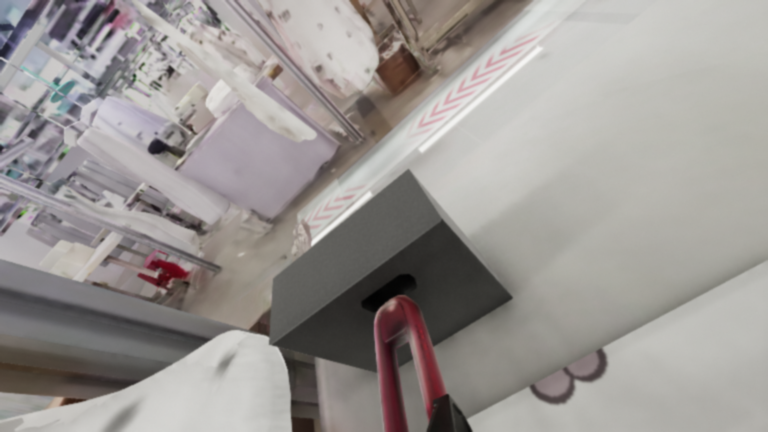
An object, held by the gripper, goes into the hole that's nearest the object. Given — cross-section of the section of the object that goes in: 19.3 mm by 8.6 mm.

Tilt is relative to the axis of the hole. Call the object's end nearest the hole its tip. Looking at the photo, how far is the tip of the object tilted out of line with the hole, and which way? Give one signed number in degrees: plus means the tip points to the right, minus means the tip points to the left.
6°

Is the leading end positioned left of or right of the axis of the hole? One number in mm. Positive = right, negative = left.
0.4

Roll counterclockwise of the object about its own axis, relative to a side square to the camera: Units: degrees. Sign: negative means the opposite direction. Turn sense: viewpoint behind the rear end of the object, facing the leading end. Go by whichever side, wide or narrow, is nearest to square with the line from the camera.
32

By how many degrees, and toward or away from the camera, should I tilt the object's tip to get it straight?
6 degrees, toward the camera.

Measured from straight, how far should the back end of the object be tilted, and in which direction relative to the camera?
6°, away from the camera

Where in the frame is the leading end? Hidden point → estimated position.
(393, 301)

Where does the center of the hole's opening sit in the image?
(390, 294)

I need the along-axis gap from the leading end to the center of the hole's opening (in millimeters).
3.8 mm

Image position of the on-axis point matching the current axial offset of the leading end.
(392, 302)

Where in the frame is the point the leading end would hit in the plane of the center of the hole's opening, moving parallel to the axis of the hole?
(391, 293)

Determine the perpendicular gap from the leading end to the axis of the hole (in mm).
0.5 mm
